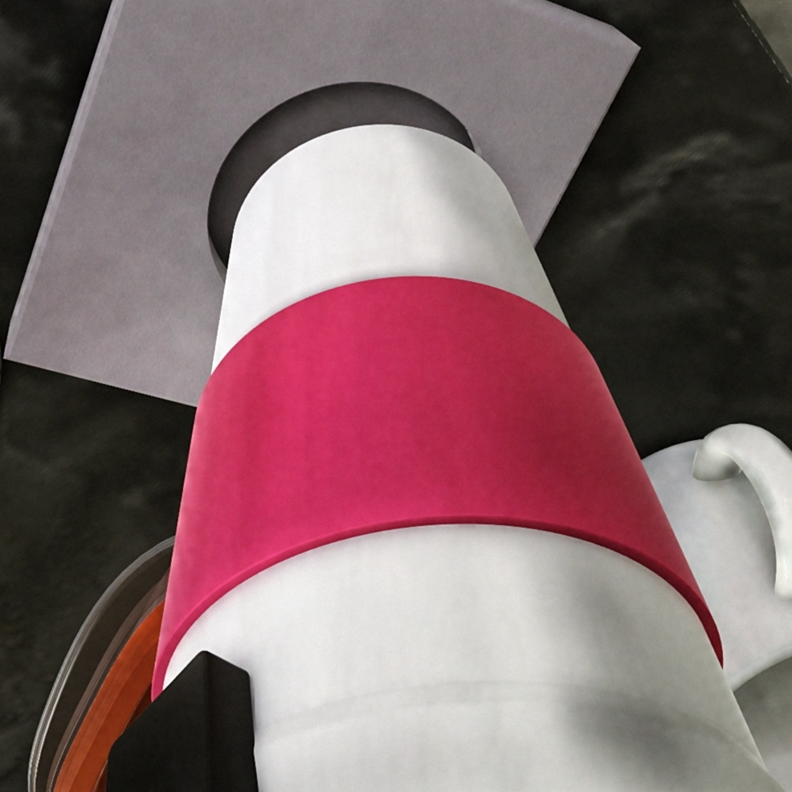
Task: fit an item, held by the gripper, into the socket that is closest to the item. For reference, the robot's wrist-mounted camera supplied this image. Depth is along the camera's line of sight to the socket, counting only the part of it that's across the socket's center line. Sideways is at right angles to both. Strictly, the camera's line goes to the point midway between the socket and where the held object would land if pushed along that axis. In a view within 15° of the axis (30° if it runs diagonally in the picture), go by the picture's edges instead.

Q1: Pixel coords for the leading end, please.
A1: (374,245)
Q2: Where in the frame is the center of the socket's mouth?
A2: (351,220)
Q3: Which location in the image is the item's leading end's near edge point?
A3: (327,130)
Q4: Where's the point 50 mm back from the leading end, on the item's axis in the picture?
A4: (393,389)
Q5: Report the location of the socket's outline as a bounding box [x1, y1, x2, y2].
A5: [208, 82, 492, 342]
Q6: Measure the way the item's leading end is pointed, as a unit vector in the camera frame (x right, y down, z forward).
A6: [-0.01, -0.60, 0.80]
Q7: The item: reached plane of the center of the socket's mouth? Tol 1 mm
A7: No
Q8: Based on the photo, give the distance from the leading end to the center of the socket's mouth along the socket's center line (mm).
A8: 24.8 mm
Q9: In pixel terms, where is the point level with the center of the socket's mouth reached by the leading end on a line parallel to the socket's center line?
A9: (356,202)
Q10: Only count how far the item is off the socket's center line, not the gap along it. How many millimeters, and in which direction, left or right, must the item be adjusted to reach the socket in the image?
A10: 3.0 mm, left
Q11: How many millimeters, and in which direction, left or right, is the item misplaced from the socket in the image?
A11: 3.0 mm, right
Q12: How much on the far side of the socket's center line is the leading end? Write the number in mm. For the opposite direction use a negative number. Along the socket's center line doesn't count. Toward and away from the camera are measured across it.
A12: -4.2
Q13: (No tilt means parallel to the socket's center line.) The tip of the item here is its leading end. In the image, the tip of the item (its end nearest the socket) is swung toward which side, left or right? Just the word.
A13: right
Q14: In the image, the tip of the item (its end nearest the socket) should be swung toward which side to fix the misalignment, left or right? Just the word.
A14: left
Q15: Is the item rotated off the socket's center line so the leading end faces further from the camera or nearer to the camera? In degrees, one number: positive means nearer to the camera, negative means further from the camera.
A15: 6
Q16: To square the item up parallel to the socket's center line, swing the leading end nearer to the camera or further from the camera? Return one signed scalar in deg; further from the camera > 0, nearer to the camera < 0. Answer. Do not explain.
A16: 6
